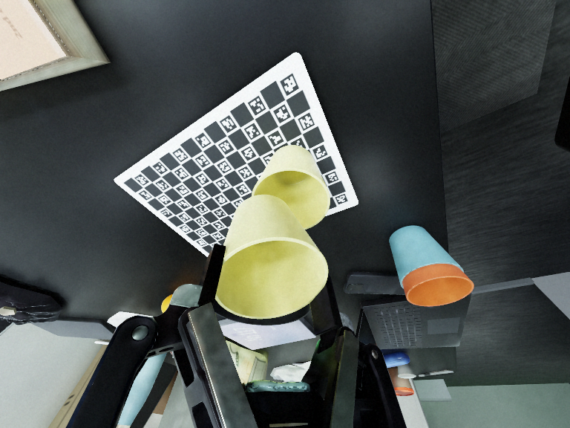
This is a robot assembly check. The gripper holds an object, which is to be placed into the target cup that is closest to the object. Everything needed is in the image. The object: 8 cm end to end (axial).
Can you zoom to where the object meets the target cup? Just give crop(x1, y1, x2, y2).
crop(160, 130, 360, 330)
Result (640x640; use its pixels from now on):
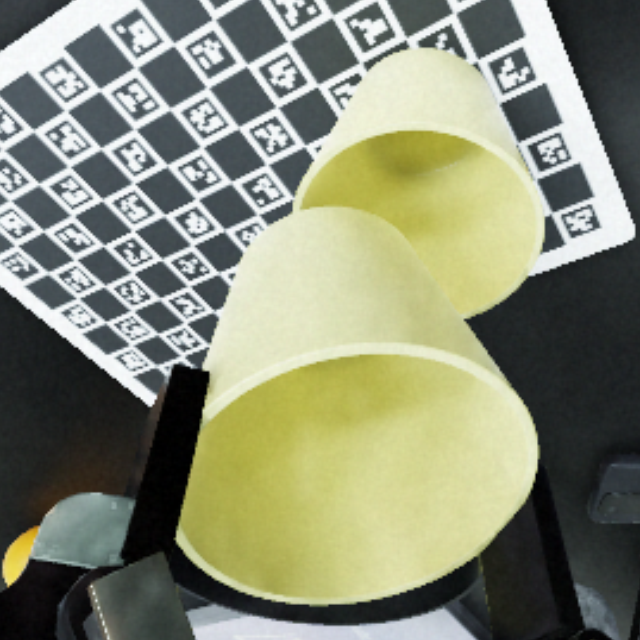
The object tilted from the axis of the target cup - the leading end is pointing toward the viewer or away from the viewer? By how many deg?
11° away
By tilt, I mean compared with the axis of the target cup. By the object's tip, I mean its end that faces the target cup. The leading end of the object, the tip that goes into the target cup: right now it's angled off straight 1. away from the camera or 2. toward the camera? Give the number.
1
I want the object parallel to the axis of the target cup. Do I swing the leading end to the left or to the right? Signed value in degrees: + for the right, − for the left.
12
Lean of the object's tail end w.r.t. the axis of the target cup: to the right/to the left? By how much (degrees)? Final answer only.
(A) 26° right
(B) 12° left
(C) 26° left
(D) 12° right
D
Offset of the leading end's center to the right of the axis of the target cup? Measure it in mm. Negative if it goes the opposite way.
-24.9
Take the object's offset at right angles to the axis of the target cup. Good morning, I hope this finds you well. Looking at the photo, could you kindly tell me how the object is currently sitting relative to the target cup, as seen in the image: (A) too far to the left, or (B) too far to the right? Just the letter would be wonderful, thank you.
A
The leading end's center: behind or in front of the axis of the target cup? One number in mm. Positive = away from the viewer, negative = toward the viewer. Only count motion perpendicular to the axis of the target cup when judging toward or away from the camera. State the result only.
17.4
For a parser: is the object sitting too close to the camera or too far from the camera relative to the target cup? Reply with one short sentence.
It is too far from the camera.
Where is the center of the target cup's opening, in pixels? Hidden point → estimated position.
[416, 237]
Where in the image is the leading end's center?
[329, 287]
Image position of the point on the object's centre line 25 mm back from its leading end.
[336, 334]
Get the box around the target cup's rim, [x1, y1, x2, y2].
[299, 130, 536, 321]
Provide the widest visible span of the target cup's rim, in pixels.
237
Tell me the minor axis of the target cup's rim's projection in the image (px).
188
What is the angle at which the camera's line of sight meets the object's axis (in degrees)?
33
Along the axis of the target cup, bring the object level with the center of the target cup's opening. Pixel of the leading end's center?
[333, 268]
